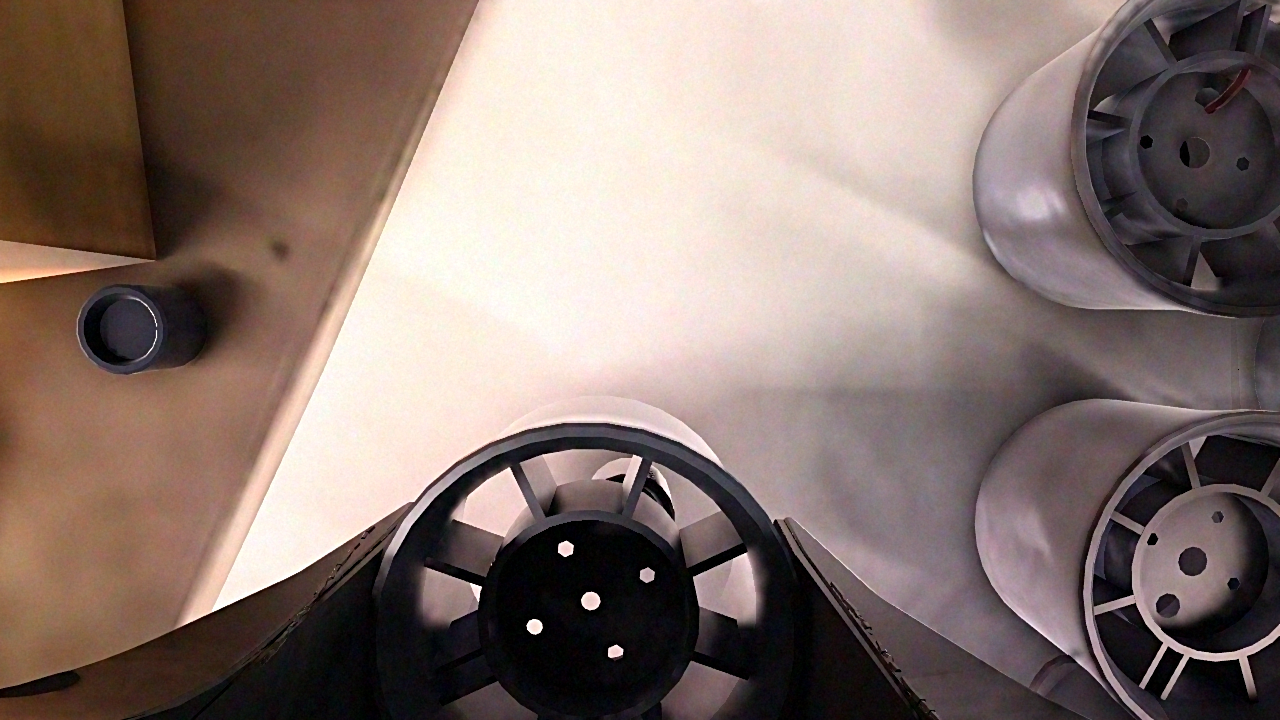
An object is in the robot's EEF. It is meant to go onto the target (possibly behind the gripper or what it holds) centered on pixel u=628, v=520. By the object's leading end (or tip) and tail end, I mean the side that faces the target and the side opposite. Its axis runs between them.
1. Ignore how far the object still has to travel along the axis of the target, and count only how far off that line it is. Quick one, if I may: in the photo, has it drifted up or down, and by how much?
Down, 1 mm
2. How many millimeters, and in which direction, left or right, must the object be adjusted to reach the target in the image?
6 mm, right
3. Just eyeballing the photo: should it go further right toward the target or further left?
It should go further right.
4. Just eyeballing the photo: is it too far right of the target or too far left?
It's too far left.
